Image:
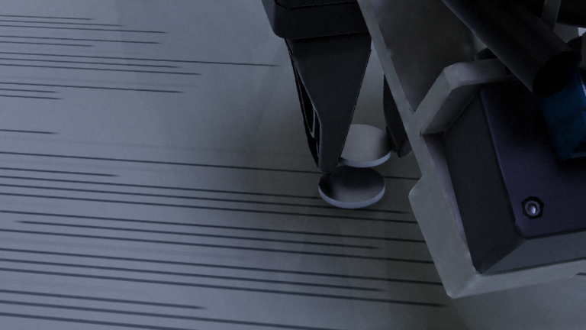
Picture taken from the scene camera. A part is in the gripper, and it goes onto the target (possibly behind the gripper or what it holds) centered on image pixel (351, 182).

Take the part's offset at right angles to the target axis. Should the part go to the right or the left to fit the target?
It should go to the left.
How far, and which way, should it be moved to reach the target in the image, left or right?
2.5 mm left
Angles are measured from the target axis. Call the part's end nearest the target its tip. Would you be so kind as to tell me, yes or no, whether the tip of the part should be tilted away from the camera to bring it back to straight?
No
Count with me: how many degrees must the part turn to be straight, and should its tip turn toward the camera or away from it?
2 degrees, toward the camera.
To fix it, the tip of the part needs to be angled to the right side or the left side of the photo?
It needs to be angled to the right side.
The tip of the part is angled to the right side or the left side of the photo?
It is angled to the left side.
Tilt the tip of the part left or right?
Right
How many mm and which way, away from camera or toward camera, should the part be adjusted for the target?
11.7 mm toward the camera.
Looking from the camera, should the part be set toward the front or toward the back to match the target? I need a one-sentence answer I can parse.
It should be set toward the front.
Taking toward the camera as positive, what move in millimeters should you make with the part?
11.7 mm
